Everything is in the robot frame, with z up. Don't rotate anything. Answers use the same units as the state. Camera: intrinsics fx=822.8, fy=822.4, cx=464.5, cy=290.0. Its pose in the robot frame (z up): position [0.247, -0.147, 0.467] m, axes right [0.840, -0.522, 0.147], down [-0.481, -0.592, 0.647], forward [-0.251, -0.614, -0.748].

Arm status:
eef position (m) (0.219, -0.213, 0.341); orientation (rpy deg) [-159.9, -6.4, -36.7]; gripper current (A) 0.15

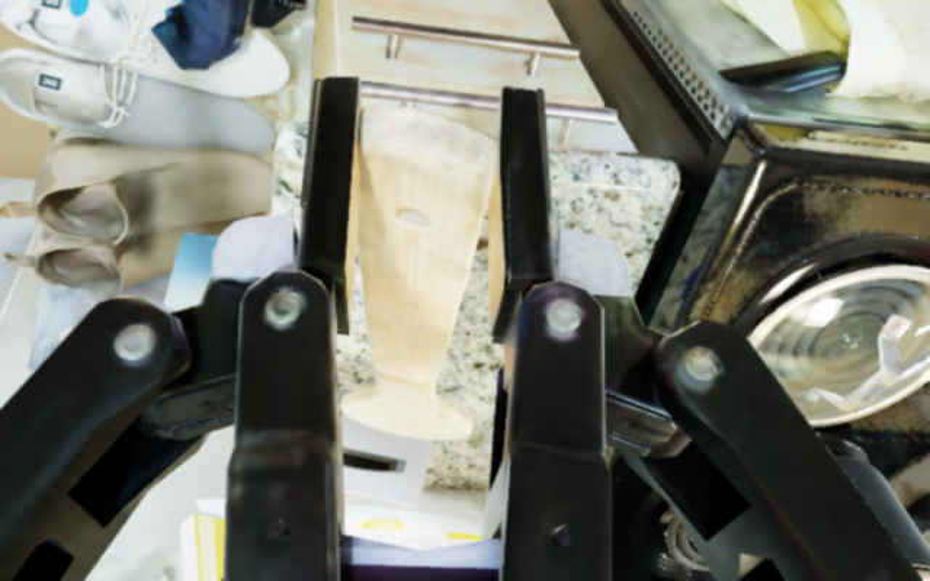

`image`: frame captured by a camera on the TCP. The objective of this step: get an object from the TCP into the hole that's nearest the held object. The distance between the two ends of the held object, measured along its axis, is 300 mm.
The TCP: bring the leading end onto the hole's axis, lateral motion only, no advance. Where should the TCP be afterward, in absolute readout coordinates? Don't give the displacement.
(0.220, -0.214, 0.341)

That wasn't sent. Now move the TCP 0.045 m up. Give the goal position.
(0.219, -0.213, 0.386)
